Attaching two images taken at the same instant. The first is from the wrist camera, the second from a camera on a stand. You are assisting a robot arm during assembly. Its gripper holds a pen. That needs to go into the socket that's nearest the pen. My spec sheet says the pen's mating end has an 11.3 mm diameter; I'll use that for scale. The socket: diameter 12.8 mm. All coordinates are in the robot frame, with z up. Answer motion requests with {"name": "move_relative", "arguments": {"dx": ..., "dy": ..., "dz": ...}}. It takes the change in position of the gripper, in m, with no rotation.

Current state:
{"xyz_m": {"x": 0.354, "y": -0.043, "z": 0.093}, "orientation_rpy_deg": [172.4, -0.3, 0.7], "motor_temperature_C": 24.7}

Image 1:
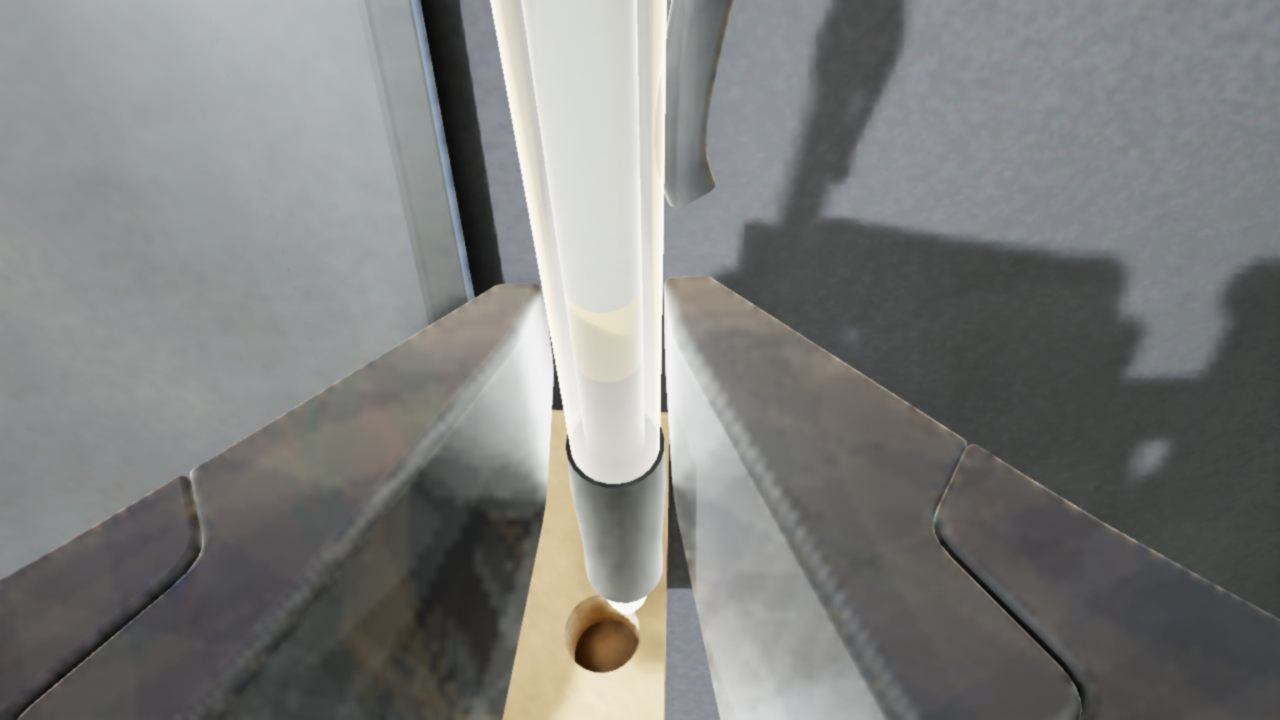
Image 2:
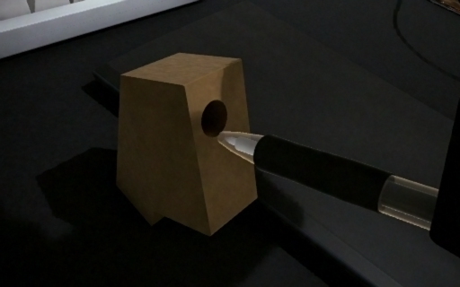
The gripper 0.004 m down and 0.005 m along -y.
{"name": "move_relative", "arguments": {"dx": 0.000, "dy": -0.005, "dz": -0.004}}
